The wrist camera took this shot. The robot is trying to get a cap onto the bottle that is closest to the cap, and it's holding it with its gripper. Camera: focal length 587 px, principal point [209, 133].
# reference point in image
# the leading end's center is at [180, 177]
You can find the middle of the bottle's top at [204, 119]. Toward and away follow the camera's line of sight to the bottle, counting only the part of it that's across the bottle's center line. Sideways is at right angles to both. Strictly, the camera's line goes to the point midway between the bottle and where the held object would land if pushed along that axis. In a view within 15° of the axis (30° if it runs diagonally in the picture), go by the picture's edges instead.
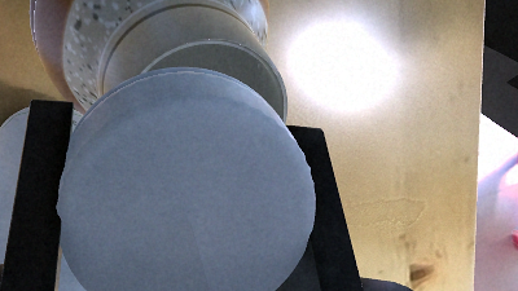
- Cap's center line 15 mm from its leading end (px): [190, 220]
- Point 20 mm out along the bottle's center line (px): [235, 177]
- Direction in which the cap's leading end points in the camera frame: [-0.15, -0.35, 0.93]
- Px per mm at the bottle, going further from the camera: 4.8
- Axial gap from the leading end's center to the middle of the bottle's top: 9.6 mm
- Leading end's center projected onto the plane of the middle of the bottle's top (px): [169, 150]
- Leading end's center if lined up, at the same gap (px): [218, 144]
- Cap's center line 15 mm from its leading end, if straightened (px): [199, 230]
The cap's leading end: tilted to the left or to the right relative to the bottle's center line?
Right
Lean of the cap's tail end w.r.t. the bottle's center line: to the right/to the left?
Left
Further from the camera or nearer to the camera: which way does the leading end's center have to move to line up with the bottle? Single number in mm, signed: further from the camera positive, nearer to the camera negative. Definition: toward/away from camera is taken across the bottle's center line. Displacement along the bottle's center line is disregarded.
-2.9
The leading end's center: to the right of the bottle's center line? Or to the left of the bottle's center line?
Left
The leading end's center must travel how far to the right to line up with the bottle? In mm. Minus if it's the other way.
8.1
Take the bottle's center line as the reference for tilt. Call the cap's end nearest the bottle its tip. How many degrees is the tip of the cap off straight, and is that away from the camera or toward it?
9°, away from the camera
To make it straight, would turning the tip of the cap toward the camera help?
Yes
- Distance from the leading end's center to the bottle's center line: 8.7 mm
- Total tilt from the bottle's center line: 9°
